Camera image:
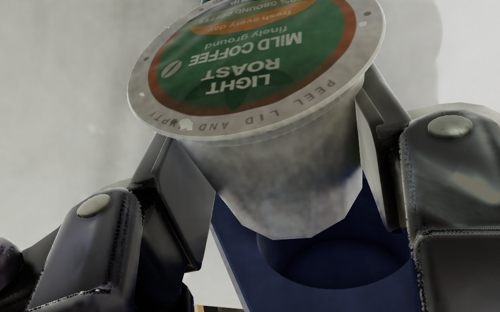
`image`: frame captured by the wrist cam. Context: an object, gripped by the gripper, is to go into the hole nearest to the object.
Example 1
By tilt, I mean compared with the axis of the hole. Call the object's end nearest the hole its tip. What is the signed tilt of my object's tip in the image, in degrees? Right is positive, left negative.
4°

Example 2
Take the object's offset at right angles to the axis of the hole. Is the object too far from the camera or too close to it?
Too far from the camera, by 8 mm.

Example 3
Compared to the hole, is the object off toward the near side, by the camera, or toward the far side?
Toward the far side, 8 mm.

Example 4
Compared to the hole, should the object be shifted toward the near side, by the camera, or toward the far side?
Toward the near side, 8 mm.

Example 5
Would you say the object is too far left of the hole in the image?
Yes

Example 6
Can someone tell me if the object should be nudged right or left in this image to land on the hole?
It should be nudged right.

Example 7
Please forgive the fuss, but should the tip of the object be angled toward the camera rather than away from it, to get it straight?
Yes

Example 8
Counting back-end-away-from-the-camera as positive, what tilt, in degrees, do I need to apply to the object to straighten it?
15 degrees
